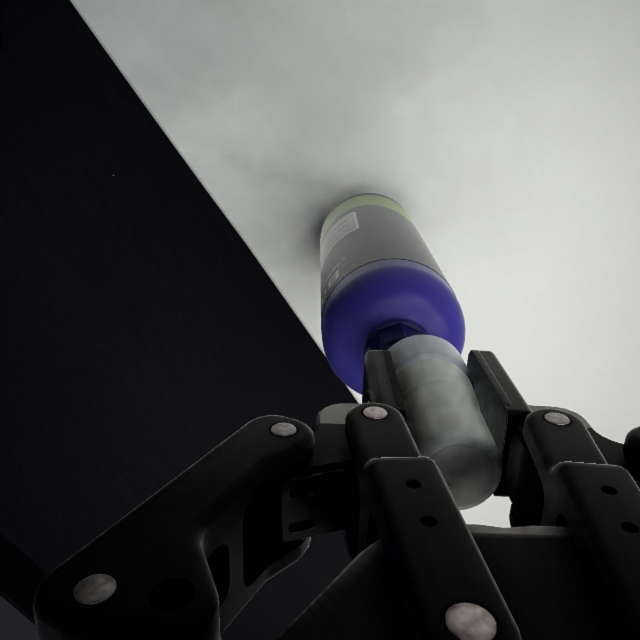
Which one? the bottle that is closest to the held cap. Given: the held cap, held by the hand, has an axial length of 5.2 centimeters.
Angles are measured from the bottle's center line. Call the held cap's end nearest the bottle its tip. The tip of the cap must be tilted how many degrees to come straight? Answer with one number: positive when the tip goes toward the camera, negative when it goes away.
+3.2°

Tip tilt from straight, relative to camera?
3.2° away from the camera.

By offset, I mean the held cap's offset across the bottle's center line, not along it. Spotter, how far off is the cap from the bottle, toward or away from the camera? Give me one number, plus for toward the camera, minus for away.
+3.4 mm

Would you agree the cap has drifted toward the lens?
Yes

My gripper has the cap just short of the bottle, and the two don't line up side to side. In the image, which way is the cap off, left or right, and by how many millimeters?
Right, 4.4 mm

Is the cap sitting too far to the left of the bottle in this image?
No

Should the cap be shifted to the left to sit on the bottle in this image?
Yes
